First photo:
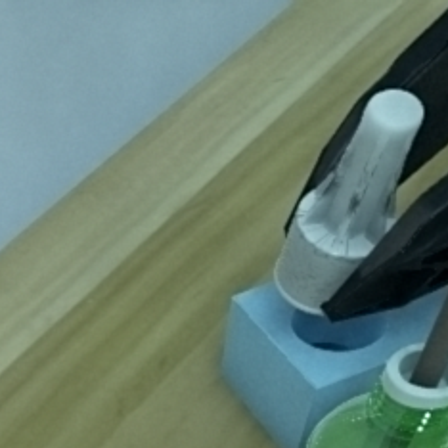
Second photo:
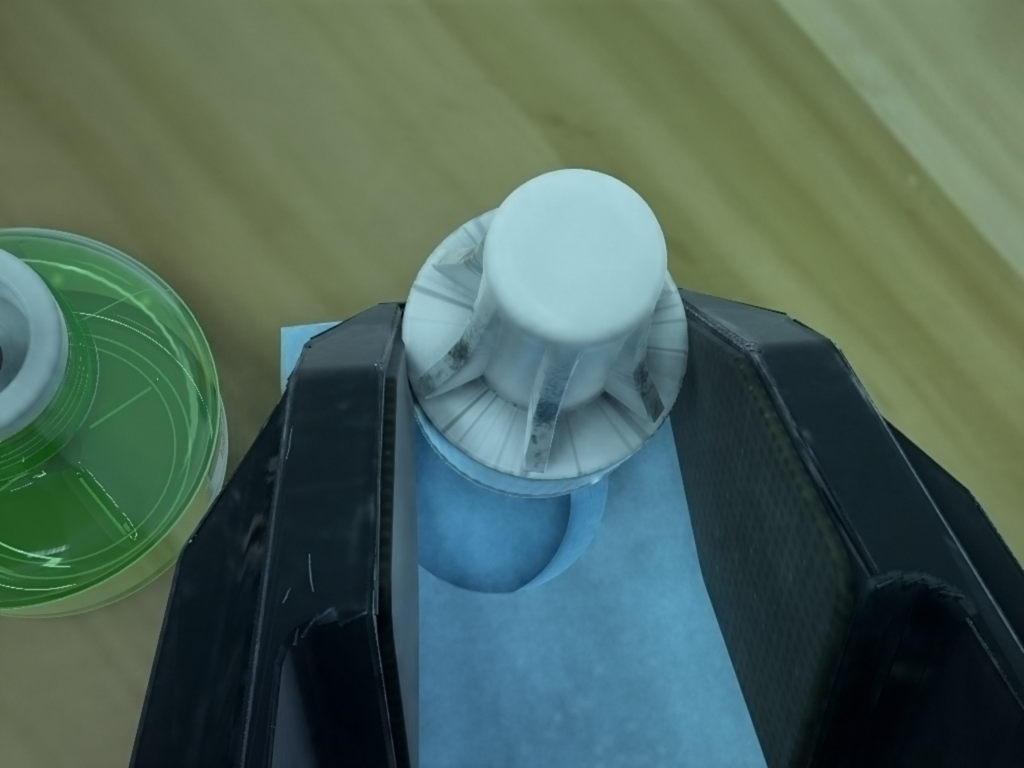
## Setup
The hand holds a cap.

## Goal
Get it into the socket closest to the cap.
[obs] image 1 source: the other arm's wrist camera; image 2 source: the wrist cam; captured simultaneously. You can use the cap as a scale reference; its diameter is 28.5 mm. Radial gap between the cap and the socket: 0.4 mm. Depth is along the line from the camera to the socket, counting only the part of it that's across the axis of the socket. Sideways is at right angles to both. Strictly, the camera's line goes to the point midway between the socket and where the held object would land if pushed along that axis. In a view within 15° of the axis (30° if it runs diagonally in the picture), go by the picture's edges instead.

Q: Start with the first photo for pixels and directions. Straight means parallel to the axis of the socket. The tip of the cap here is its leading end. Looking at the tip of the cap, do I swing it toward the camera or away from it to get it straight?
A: Toward

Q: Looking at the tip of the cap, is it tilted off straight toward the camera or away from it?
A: Away

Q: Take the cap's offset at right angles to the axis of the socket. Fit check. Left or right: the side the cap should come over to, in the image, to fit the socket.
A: Right

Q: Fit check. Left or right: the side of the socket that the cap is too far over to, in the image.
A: Left

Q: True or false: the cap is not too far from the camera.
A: True

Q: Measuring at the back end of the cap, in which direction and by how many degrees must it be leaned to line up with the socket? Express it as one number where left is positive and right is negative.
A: +9°

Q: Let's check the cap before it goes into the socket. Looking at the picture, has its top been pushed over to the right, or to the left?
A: Right

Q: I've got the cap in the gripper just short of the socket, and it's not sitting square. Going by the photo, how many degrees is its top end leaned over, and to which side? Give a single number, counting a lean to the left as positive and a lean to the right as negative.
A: -9°
